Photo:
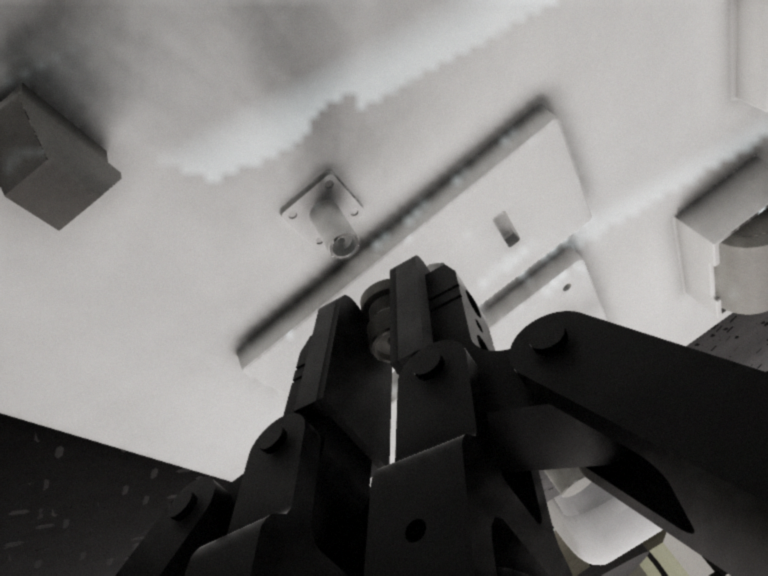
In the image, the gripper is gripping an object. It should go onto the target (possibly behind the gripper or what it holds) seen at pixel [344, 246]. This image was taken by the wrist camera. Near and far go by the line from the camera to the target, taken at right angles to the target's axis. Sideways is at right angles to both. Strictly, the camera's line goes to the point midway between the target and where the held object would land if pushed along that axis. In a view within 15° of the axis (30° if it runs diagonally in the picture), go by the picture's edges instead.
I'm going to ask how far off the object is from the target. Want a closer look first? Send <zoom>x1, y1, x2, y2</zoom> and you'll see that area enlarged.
<zoom>290, 180, 460, 350</zoom>
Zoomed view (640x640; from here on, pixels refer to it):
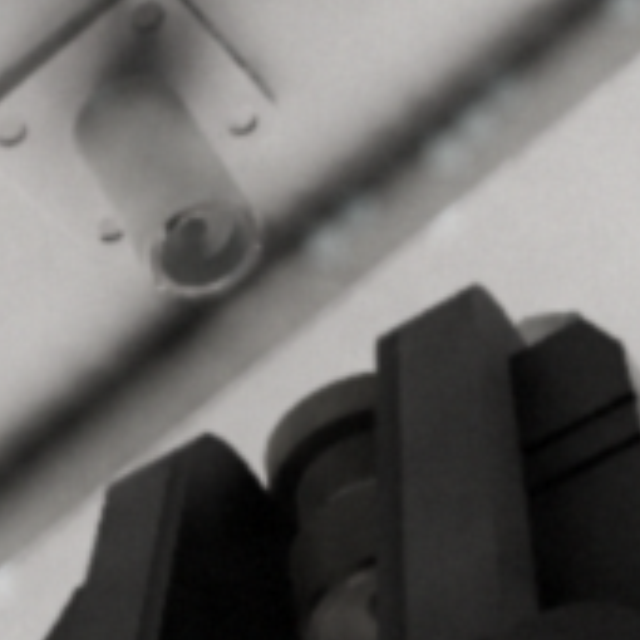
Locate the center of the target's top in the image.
(204, 248)
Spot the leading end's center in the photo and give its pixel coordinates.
(375, 446)
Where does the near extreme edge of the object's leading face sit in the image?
(334, 375)
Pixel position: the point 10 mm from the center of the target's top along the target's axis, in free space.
(261, 340)
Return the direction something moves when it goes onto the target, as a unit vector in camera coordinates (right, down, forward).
[-0.40, -0.63, 0.67]
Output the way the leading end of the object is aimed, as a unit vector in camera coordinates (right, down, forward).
[-0.14, -0.71, 0.69]
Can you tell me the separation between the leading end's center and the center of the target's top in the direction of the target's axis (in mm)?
13.2 mm
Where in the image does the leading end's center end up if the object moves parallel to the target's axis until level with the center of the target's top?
(298, 326)
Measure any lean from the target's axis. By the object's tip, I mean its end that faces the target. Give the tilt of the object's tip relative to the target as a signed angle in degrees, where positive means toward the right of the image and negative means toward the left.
+15°
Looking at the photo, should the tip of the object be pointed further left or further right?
It should be pointed further left.
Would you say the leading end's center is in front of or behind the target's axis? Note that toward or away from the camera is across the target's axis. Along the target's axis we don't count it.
behind
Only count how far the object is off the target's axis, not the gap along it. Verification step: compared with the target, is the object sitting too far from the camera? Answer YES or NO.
YES
